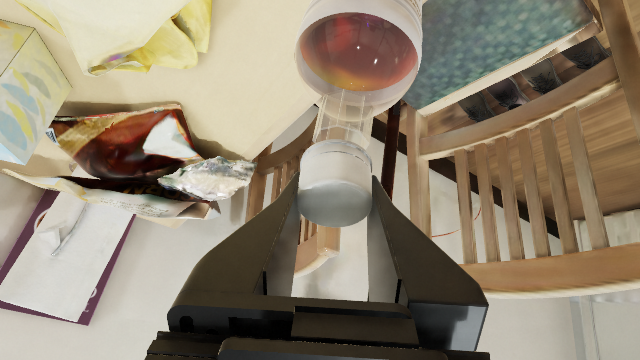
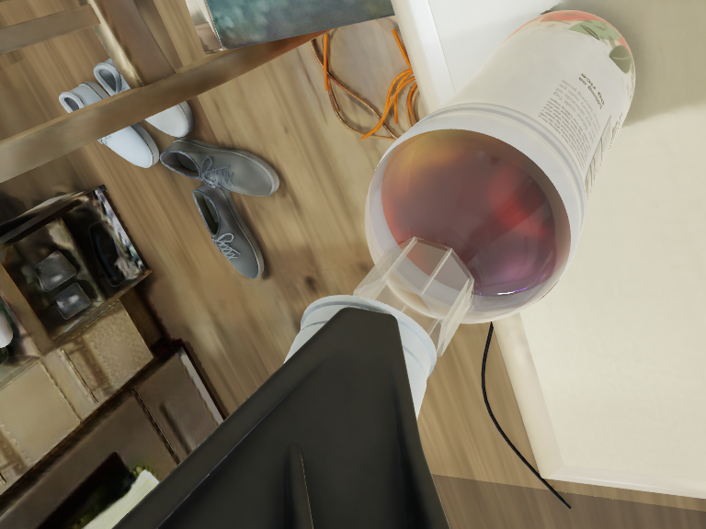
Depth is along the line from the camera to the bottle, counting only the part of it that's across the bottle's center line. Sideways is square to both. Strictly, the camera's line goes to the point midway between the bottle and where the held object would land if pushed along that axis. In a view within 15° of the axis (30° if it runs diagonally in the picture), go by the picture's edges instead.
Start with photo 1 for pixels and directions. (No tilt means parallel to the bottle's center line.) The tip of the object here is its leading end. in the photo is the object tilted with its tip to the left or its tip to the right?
left
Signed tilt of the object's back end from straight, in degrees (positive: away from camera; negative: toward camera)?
-15.1°
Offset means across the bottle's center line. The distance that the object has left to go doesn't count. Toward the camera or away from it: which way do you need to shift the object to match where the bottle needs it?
Toward
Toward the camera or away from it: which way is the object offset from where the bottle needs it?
Away
